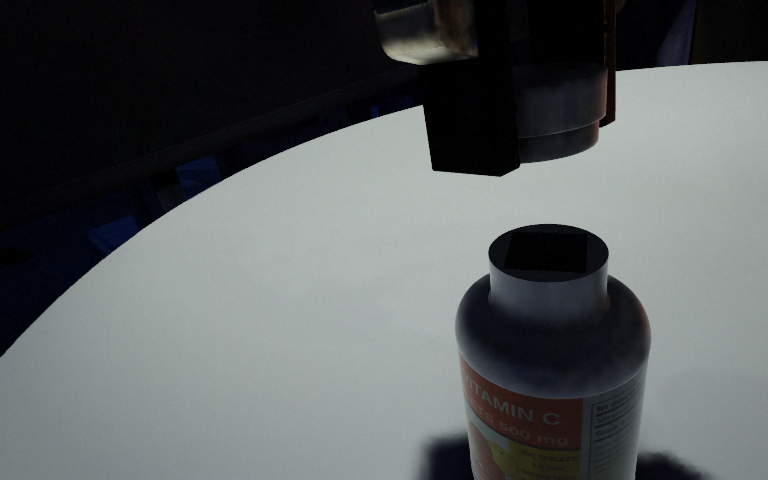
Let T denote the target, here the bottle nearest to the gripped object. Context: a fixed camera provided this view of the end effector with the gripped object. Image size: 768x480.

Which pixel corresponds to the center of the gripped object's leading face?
[523, 142]
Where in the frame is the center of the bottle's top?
[546, 250]
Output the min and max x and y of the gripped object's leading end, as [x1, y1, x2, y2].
[454, 125, 598, 164]
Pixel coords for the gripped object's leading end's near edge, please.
[522, 163]
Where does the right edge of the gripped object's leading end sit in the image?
[598, 136]
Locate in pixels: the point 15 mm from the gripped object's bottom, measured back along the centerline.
[521, 83]
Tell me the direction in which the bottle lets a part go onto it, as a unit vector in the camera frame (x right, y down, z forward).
[0.16, 0.87, 0.47]
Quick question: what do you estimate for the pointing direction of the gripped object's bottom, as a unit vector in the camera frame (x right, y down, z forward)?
[0.15, 0.90, 0.41]
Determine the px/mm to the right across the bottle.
3.8
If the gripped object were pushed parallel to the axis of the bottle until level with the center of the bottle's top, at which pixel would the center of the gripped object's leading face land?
[526, 241]
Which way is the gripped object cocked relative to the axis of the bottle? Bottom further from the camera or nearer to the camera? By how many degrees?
nearer, 3 deg
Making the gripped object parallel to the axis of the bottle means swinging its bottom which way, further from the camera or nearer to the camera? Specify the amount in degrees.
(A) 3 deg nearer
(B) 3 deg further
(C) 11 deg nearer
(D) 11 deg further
B
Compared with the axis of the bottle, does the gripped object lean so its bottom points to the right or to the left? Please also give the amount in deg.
0 deg
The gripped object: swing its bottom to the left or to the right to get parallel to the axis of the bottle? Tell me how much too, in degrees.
0 deg
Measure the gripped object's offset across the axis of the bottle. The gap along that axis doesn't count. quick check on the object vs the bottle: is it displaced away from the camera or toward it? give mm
away from the camera, 5.0 mm
